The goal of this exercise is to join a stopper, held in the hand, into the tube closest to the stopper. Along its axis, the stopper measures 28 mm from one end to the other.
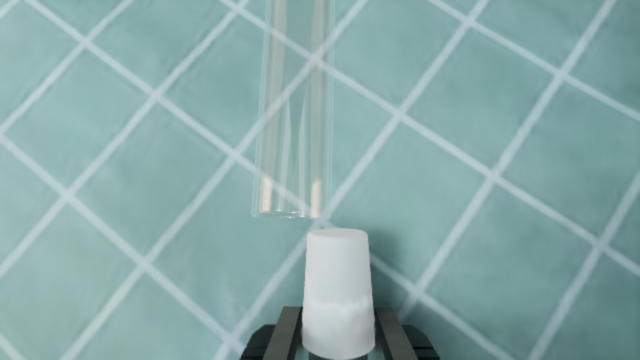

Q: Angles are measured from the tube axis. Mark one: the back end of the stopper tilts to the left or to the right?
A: right
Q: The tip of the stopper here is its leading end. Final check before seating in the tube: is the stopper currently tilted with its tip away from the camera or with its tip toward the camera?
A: It is tilted with its tip 10° toward the camera.
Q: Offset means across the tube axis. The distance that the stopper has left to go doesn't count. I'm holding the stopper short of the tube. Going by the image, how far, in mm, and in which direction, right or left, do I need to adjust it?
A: 11.9 mm, left
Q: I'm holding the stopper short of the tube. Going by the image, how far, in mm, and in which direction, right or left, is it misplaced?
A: 11.9 mm, right
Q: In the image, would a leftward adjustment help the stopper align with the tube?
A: Yes
